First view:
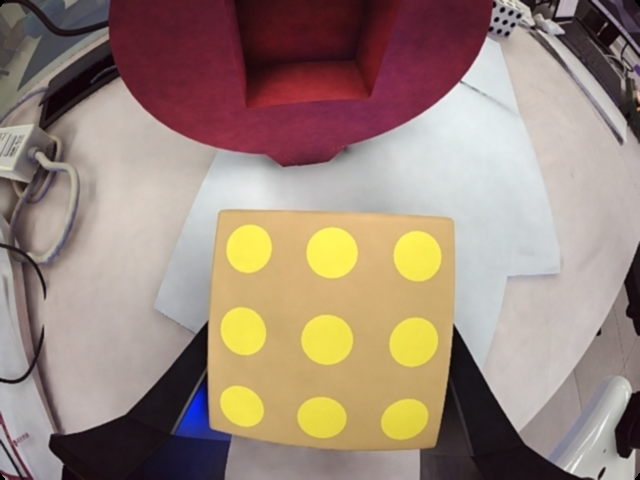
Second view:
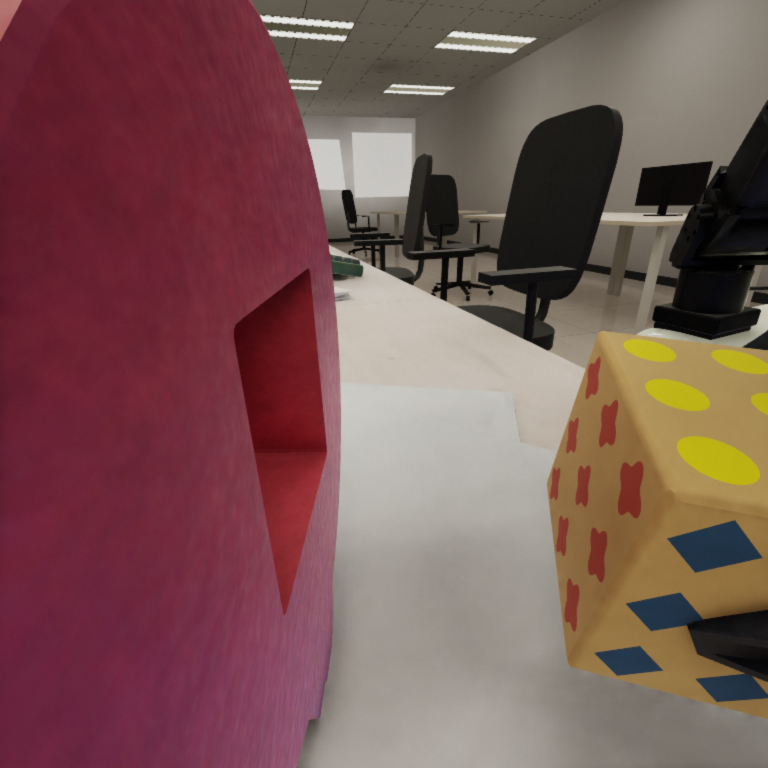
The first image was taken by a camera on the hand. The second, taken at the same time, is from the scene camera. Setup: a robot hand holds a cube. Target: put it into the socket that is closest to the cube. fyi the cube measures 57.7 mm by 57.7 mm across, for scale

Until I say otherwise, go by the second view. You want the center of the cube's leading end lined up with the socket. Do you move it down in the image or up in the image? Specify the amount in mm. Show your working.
Leading end at (582, 485), socket at (298, 415)
Gap along the axis ≈ 67.5 mm
Pushed straight in, it lands at (306, 488)
Its miss has a component of 73.2 px down in the image
Scale that way ≈ 4.24 px/mm
Offset = 73.2 / 4.24 = 17.3 mm
=> Up, 17.3 mm
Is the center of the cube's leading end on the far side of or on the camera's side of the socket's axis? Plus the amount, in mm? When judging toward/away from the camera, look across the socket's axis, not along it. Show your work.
The second view: leading end at (582, 485), socket at (298, 415)
The first view: leading end at (337, 234), socket at (313, 51)
Let g be the gap along the axis, d the offset away from the second view's camera, and s the offset downward in the second view
s ≈ 17.3 mm
In the second view it looks 67.4 mm out along the axis: 0.97 g + 0.23 d - 0.02 s = 67.4
In the first view it looks -6.5 mm across the axis (right is positive): 0.67 d - 0.74 s = -6.5
Solving: g = 67.6 mm, d = 9.4 mm
=> Far side, 9.4 mm
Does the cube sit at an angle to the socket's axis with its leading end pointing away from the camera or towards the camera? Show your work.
If it were straight, the cube would be seen about 114° from end-on
It's seen about 106° from end-on
Its rear end leans 114 - 106 = 8° towards the camera, so its leading end points away from the camera
=> Away
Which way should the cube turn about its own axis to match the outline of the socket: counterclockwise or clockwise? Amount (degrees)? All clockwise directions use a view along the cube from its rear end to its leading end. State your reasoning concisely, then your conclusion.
Across its leading end, its midline runs from (553, 556) to (623, 387)
Matched to the socket, that would run from (555, 571) to (617, 377)
So it's rolled about 9° counterclockwise
=> Clockwise, 9 degrees
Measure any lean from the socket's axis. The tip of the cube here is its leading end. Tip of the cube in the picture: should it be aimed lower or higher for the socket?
lower
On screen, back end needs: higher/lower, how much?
Higher, 11°
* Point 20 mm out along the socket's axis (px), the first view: (322, 84)
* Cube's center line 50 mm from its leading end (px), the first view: (328, 385)
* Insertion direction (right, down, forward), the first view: [-0.17, -0.96, 0.24]
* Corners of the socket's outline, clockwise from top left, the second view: (231, 326), (309, 266), (327, 452), (284, 620)
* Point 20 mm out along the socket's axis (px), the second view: (385, 414)
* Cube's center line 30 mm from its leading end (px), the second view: (721, 511)
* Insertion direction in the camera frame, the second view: [-1.00, 0.02, 0.02]
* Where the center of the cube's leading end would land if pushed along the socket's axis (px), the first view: (307, 86)
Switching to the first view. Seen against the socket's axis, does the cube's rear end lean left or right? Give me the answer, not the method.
Left
